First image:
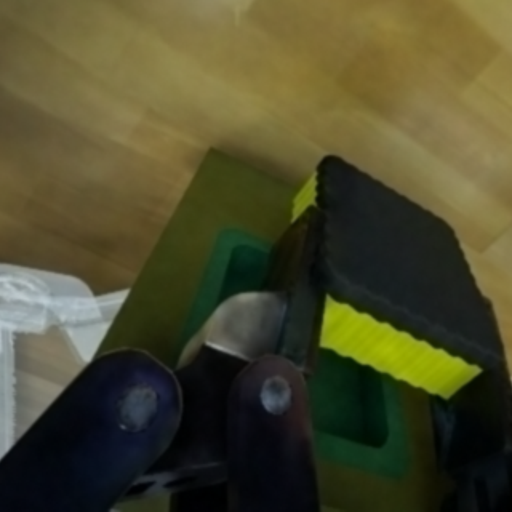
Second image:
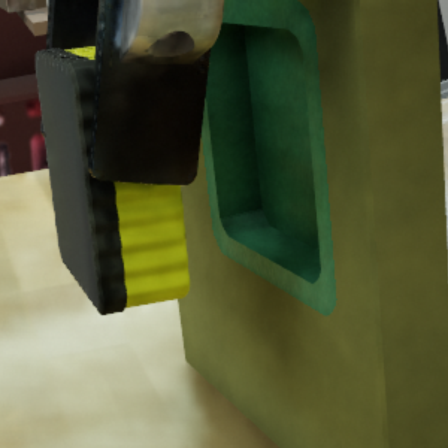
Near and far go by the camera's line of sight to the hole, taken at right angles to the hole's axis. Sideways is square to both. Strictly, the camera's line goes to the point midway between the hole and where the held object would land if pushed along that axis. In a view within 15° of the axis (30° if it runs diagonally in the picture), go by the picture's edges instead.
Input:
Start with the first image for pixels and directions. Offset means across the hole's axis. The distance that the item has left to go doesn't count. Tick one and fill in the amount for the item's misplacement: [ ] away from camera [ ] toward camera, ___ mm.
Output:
Away from camera, 4.2 mm
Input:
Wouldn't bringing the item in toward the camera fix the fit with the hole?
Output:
Yes
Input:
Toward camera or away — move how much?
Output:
4.2 mm toward the camera.
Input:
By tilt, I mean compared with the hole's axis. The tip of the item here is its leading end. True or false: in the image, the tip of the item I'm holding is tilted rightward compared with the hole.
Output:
False
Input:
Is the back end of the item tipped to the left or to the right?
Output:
right
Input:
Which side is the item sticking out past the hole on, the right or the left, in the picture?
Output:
right
